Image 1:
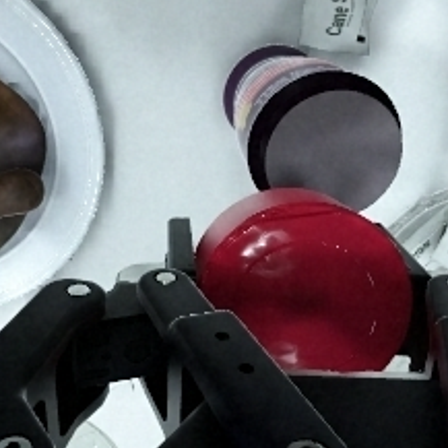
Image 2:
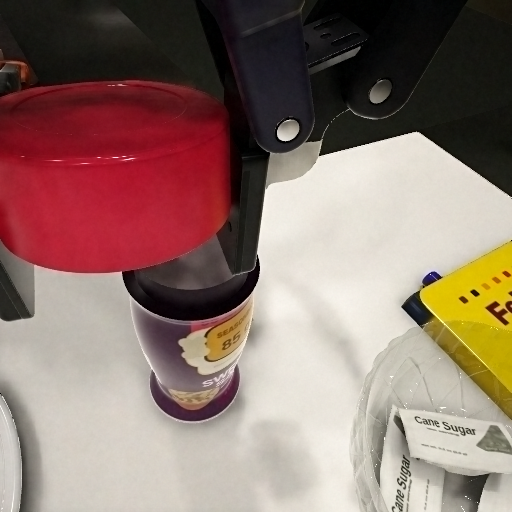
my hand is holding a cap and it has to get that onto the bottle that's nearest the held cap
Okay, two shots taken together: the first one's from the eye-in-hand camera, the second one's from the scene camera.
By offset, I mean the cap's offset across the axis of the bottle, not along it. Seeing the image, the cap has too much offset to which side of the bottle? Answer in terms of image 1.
The left

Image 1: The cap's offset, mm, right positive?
-21 mm

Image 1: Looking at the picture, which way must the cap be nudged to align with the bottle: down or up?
Up

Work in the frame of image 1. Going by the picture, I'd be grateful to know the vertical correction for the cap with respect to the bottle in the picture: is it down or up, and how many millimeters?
Up, 22 mm

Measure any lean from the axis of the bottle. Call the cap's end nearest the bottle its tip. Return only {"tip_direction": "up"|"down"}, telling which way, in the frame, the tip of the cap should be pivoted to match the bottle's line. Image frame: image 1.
{"tip_direction": "up"}

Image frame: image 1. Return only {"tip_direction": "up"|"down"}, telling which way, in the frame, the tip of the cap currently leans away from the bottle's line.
{"tip_direction": "down"}

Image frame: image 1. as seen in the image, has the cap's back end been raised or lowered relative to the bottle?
it's been raised.
